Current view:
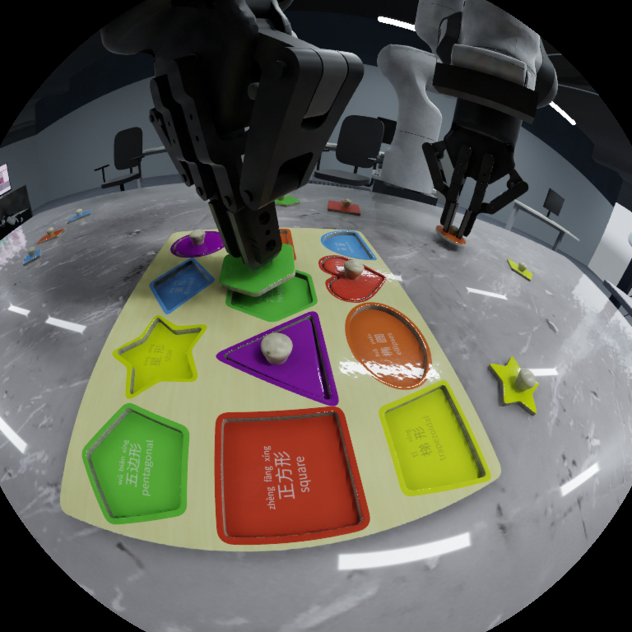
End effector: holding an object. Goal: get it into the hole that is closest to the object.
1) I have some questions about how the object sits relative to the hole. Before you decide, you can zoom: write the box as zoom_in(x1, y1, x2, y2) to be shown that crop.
zoom_in(190, 190, 360, 360)
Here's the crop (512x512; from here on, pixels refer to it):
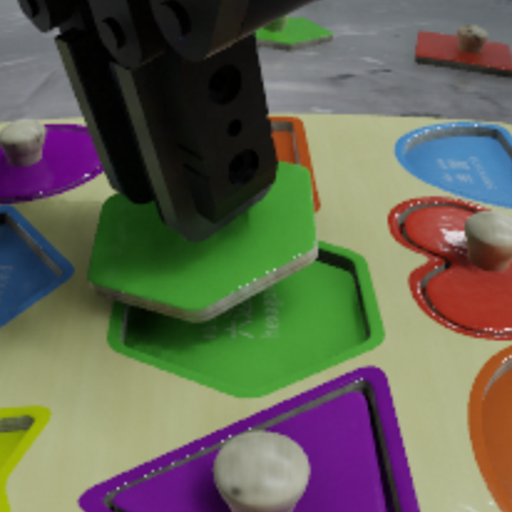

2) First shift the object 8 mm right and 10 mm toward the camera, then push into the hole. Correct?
No. Swing the object's rear end 11 degrees right and 8 degrees away from the camera, pivoting on its lower end. Then make that move, and slide it straight in.
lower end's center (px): [205, 232]
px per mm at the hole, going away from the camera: 3.0
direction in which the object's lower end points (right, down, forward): [0.05, 0.62, 0.78]
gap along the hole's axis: 9 mm
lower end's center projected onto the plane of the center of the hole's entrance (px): [206, 269]
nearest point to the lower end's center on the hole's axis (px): [244, 258]
